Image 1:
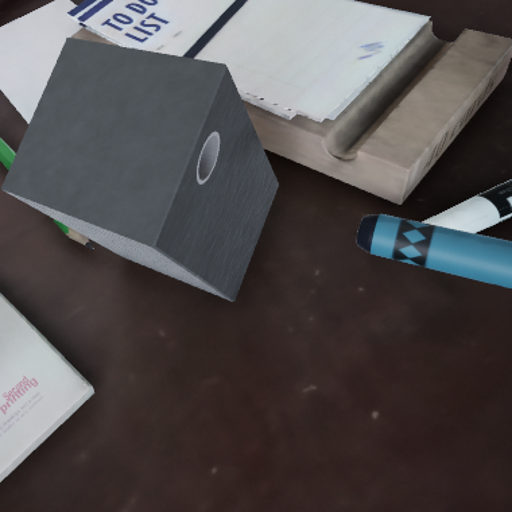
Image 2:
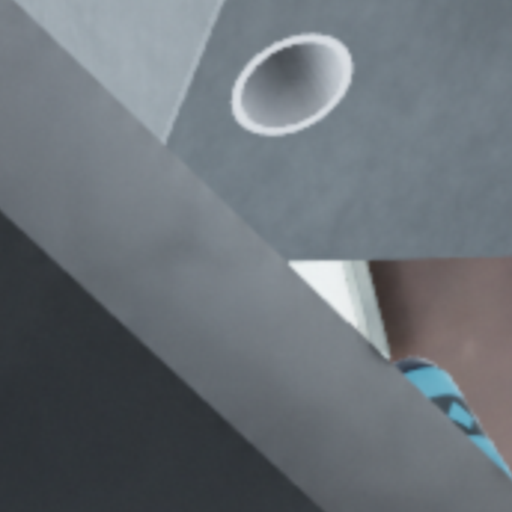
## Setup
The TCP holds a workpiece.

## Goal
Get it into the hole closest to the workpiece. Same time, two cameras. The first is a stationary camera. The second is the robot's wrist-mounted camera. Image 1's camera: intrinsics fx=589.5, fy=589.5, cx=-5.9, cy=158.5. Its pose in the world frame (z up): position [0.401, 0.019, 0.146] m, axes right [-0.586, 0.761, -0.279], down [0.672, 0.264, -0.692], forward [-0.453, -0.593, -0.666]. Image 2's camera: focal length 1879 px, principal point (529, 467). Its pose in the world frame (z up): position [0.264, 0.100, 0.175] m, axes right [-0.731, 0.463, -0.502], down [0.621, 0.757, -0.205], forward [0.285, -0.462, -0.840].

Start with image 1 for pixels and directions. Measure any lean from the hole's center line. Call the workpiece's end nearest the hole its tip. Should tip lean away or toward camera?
toward

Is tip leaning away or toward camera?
away

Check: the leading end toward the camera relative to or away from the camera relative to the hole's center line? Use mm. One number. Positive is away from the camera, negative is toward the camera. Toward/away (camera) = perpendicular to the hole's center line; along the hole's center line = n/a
-3.0

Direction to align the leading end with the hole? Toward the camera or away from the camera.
Away

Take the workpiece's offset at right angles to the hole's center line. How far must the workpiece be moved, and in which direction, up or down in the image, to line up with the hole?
6.0 mm up

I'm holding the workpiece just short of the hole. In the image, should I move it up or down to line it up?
up

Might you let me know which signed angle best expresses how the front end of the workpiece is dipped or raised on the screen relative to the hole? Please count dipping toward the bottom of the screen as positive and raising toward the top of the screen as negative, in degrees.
+4.3°

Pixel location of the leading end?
(357, 229)

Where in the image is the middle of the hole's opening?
(208, 158)

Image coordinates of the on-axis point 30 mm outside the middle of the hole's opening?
(353, 197)

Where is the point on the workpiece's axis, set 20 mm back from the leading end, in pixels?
(488, 260)

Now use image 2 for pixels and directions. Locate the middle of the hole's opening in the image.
(292, 85)

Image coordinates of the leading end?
(398, 376)

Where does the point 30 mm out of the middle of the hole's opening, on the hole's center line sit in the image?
(427, 305)

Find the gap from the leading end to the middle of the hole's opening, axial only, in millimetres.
32.7 mm

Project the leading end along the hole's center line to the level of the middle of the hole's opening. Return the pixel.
(256, 135)

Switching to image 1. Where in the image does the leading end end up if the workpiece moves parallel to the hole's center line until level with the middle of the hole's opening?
(196, 181)

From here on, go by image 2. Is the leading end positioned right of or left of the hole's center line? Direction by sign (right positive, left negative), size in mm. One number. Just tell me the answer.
-5.6

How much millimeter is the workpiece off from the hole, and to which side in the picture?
5.6 mm to the left
